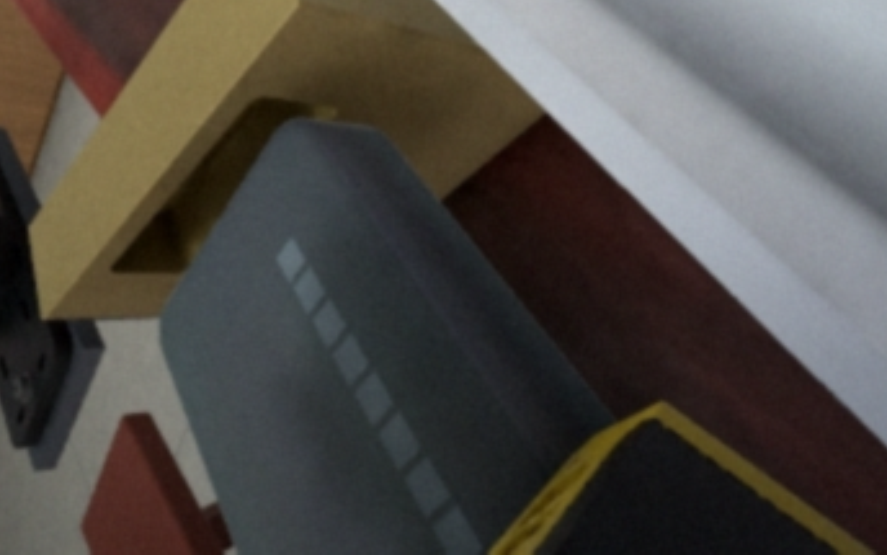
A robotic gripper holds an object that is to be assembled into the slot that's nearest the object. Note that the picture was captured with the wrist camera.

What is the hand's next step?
Tilt the object's tail end 8° to the left and 7° further from the camera, pivoting on its leading end. Shift the object 6 mm to the left and 3 mm further from the camera. Then slide it straight in.
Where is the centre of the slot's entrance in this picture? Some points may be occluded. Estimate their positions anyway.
(215, 197)
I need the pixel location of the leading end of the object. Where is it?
(253, 222)
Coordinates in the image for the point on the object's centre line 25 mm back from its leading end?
(305, 318)
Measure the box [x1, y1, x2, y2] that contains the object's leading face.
[154, 113, 361, 313]
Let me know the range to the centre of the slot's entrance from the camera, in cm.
18.2 cm
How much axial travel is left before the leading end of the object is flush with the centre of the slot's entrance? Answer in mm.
11 mm
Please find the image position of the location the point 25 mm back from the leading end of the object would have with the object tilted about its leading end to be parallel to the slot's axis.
(292, 330)
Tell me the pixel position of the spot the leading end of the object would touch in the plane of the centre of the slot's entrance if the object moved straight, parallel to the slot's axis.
(238, 182)
